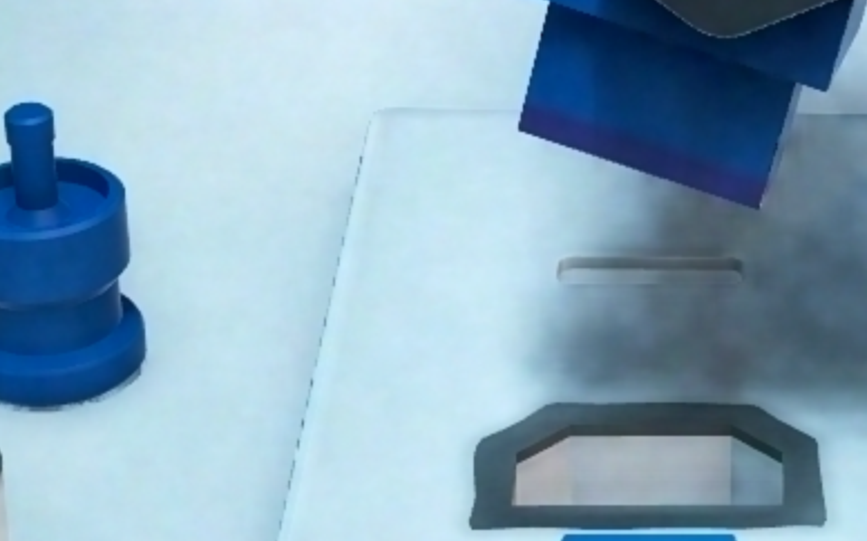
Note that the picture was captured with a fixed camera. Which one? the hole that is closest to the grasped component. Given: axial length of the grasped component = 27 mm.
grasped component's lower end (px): [652, 146]
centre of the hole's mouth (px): [650, 464]
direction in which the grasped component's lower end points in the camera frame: [-0.29, 0.86, 0.41]
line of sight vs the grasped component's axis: 63°
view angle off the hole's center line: 56°
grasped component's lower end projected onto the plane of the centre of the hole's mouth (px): [651, 447]
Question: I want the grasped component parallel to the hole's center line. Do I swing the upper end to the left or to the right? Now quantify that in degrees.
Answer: left, 13°
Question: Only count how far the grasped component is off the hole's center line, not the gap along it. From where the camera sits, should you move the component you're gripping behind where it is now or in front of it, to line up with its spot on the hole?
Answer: In front
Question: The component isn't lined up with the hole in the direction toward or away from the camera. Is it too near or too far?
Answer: Too far
